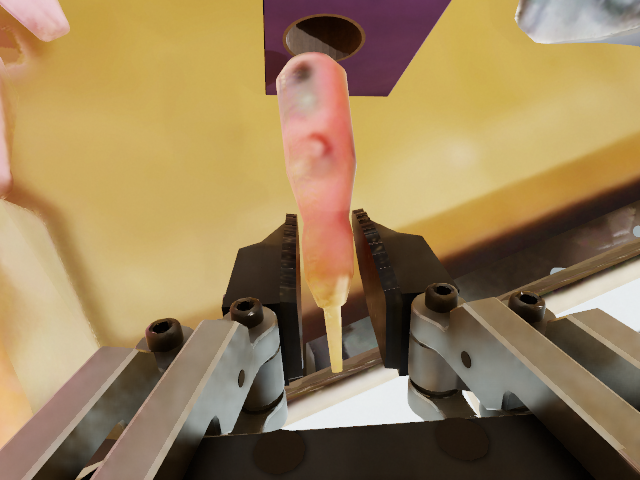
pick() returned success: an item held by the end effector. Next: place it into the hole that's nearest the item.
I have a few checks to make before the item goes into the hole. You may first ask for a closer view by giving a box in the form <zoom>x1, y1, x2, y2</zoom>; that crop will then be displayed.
<zoom>90, 0, 480, 390</zoom>
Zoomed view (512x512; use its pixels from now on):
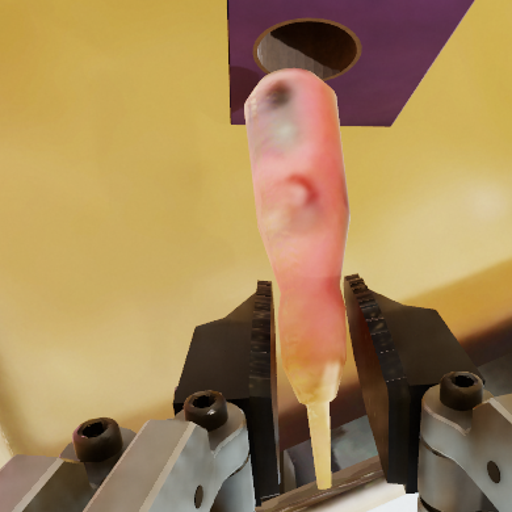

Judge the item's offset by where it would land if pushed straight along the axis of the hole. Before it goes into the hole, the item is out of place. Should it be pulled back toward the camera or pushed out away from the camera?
Pushed out

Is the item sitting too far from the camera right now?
No

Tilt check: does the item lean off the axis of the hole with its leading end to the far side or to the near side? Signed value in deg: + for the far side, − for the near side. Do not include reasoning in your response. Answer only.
1

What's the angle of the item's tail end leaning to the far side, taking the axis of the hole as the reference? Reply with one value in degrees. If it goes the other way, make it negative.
-1

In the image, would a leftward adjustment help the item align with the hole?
No

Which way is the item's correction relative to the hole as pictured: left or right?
Right

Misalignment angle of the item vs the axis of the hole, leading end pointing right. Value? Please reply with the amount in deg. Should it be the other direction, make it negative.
-4

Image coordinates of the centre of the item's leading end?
(288, 85)

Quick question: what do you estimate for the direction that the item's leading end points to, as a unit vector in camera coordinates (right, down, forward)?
[-0.10, -0.99, 0.09]

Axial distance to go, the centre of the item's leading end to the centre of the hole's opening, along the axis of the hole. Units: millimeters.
9.2 mm

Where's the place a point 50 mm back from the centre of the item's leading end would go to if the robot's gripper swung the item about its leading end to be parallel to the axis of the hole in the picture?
(296, 298)

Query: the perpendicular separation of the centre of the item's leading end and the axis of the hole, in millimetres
5.5 mm
